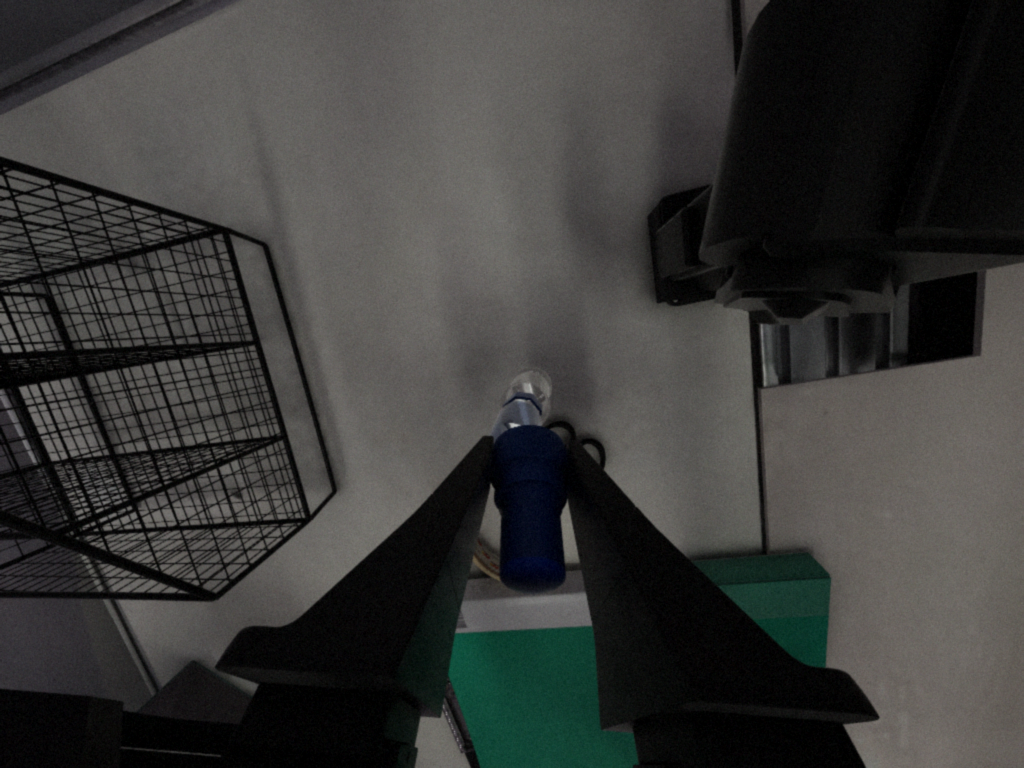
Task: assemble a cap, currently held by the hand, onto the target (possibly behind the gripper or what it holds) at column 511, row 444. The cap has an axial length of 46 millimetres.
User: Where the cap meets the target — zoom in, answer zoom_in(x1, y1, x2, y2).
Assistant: zoom_in(400, 350, 680, 630)
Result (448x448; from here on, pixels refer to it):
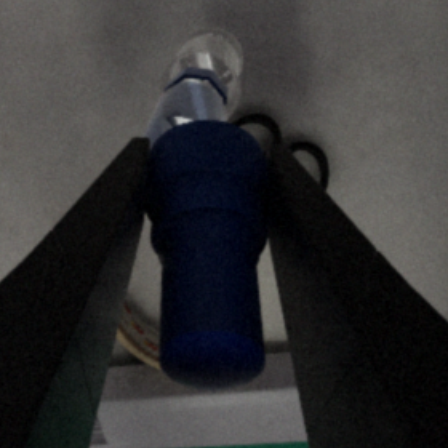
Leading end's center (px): (206, 162)
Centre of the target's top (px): (178, 151)
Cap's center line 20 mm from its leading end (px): (208, 234)
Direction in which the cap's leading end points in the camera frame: [0.03, -0.56, 0.83]
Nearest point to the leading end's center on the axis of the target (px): (174, 163)
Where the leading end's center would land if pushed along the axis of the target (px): (208, 150)
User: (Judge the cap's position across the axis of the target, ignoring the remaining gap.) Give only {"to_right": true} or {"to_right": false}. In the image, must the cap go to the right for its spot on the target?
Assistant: {"to_right": false}
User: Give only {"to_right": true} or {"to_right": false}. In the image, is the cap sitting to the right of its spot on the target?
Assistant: {"to_right": true}
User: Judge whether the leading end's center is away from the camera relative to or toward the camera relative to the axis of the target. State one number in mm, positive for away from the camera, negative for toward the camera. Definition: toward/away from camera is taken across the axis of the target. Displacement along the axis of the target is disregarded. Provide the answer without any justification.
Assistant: -2.5
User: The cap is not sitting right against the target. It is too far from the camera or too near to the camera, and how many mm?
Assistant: Too near to the camera, by 2.5 mm.
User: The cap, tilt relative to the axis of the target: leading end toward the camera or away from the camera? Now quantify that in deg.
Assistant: 20.7° toward
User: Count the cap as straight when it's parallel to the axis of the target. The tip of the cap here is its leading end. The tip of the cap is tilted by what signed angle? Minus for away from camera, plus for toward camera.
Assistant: +20.7°
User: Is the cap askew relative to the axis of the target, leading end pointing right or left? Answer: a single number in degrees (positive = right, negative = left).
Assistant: -10.3
